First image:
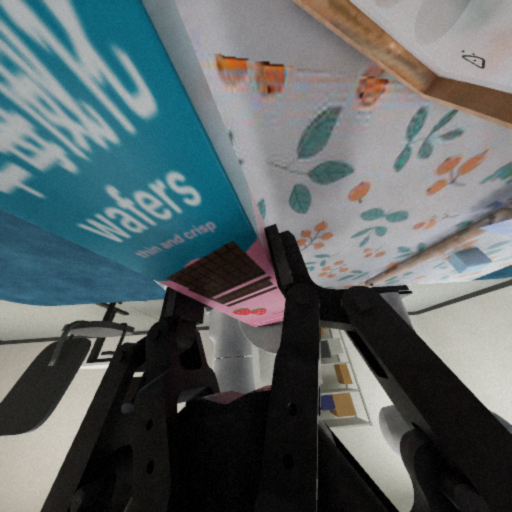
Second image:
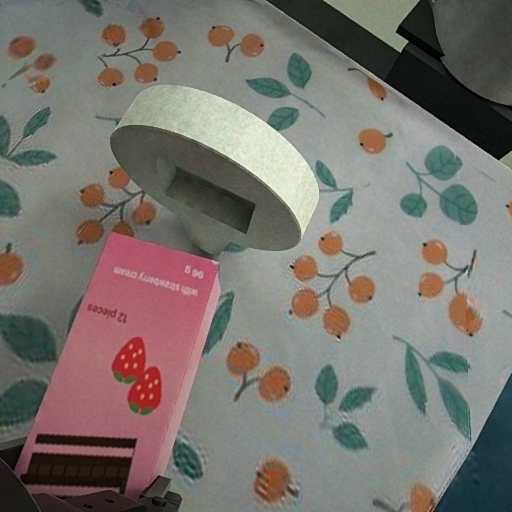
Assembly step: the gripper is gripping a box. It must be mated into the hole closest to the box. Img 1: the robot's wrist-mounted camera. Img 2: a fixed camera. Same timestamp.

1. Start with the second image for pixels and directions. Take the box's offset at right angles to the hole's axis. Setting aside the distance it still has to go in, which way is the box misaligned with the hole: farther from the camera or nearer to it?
Nearer

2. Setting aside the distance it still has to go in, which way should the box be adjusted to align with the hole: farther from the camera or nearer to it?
Farther

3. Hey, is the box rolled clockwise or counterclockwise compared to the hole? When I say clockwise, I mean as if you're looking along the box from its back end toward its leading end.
counterclockwise

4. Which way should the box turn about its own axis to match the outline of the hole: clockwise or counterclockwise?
clockwise

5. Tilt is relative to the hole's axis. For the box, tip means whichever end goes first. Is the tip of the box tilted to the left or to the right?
The tip is tilted to the left.
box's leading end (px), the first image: x=273, y=301
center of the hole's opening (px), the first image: x=276, y=306
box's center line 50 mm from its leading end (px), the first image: x=259, y=285
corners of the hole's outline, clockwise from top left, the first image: x=255, y=292, x=293, y=287, x=300, y=322, x=257, y=327
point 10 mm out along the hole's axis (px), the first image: x=275, y=304
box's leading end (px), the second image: x=171, y=258
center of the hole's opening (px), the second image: x=204, y=198
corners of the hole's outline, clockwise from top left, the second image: x=154, y=154, x=255, y=204, x=246, y=234, x=163, y=194
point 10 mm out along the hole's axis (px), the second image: x=196, y=214
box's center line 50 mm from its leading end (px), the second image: x=135, y=359
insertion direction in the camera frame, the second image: [0.42, -0.86, 0.29]
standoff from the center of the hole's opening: 3.76 cm
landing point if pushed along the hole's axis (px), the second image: x=206, y=195
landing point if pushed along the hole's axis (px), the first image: x=276, y=310
